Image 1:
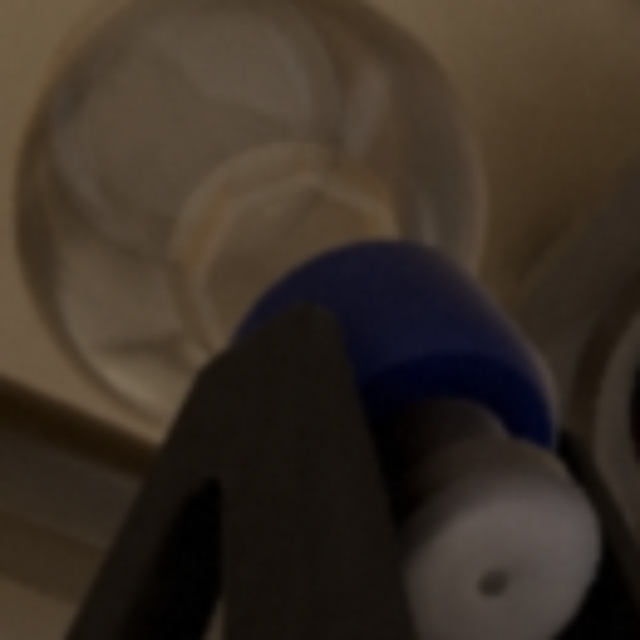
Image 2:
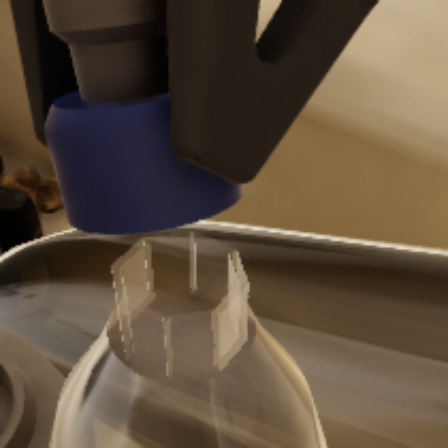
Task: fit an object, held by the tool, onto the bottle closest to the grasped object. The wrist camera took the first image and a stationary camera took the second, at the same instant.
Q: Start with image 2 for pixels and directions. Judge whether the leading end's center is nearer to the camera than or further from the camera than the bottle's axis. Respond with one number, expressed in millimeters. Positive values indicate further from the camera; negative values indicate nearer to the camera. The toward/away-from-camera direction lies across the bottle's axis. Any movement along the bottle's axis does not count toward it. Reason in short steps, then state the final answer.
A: Image 2: leading end at (155, 202), bottle at (179, 274)
Image 1: leading end at (362, 373), bottle at (304, 284)
Let g be the gap along the axis, d the offset away from image 2's camera, and s the offset to the right in image 2
s ≈ -2.8 mm
In image 2 it looks 10.8 mm out along the axis: 0.75 g + 0.66 d + 0.01 s = 10.8
In image 1 it looks 9.4 mm out along the axis: 0.21 g + 0.91 d - 0.35 s = 9.4
Solving: g = 7.9 mm, d = 7.4 mm
Answer: 7.4
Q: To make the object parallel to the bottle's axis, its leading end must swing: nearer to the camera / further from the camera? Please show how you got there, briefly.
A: If it were straight, the object would be seen about 54° from end-on
It's seen about 74° from end-on
Its tail end leans 74 - 54 = 20° further from the camera, so its leading end points nearer to the camera
Answer: further
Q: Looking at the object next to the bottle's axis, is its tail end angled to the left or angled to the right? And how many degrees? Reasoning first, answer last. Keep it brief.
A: Leading end at (155, 202)
20 mm back along its center line: (127, 60)
If it were straight, that would be at (145, 75)
The difference has a component of 18.1 px to the left
At about 7.6 px/mm, that's 18.1 / 7.6 = 2.4 mm
Its tail end leans asin(2.4 / 20) = 7° that way, so its leading end points to the right
Answer: left, 7 degrees
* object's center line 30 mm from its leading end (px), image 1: (494, 583)
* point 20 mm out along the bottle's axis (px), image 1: (333, 328)
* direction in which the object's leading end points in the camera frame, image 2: [0.11, 0.85, 0.51]
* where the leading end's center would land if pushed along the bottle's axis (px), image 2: (158, 243)
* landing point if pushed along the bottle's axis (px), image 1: (350, 354)
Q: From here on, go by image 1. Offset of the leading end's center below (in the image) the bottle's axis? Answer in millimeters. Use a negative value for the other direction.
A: 6.7
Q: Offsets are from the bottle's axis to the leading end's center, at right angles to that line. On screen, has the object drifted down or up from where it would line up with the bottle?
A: Down
